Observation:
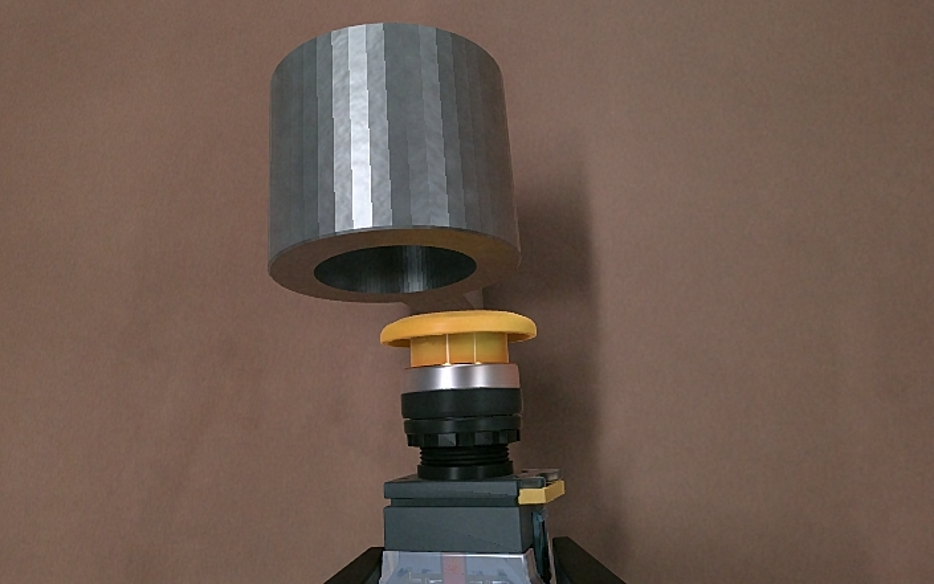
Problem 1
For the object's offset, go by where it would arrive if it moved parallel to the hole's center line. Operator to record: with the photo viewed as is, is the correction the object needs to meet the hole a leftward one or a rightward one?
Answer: Leftward
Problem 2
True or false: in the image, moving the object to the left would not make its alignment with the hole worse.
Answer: True
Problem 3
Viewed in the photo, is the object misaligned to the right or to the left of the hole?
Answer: Right
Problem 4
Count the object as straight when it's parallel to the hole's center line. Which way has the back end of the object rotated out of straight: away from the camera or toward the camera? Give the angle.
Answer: Away from the camera, 5°
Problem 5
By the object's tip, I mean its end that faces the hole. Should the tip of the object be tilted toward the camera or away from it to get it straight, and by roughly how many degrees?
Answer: Away from the camera, 5°
